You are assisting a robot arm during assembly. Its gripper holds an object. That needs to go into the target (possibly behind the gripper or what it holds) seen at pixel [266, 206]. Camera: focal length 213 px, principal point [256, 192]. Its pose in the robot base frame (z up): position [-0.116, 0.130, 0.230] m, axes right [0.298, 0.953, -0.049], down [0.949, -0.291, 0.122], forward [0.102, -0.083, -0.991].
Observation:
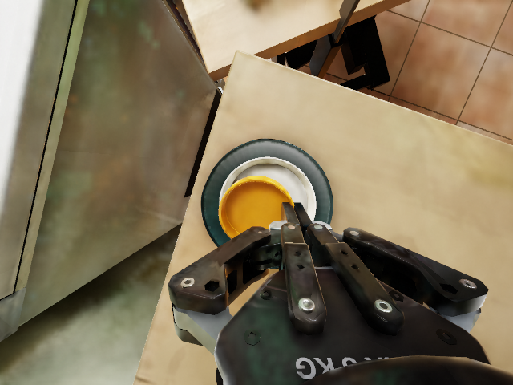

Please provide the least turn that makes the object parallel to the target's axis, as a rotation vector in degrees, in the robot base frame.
[-5, -11, 0]

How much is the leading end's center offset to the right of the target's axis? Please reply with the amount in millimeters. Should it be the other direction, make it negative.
-7

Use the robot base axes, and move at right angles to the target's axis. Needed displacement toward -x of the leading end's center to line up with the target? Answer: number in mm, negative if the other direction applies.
-5

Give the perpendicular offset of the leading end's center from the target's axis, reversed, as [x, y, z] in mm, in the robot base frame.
[5.2, 5.8, 0.0]

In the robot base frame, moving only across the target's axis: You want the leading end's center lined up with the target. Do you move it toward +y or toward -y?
+y

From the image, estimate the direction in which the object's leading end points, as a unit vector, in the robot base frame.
[-0.20, 0.09, -0.98]

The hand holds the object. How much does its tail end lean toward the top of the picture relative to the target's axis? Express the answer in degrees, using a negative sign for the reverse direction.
-12

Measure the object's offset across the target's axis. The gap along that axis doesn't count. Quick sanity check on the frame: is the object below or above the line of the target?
Above

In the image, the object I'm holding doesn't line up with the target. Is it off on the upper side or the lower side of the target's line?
upper

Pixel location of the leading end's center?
[257, 209]

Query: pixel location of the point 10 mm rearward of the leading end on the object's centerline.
[256, 215]

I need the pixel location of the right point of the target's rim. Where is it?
[313, 206]

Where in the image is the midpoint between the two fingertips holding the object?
[290, 213]

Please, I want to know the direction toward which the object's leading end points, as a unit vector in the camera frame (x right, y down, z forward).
[0.08, -0.33, 0.94]

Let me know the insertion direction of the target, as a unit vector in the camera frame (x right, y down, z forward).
[0.05, -0.12, 0.99]

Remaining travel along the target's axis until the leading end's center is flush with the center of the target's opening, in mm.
Unclear when looking along the axis: about 23 to 45 mm. A look from the side would help.

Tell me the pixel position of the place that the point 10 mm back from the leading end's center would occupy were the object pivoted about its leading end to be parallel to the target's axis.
[257, 212]

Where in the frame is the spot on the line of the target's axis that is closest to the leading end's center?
[266, 213]
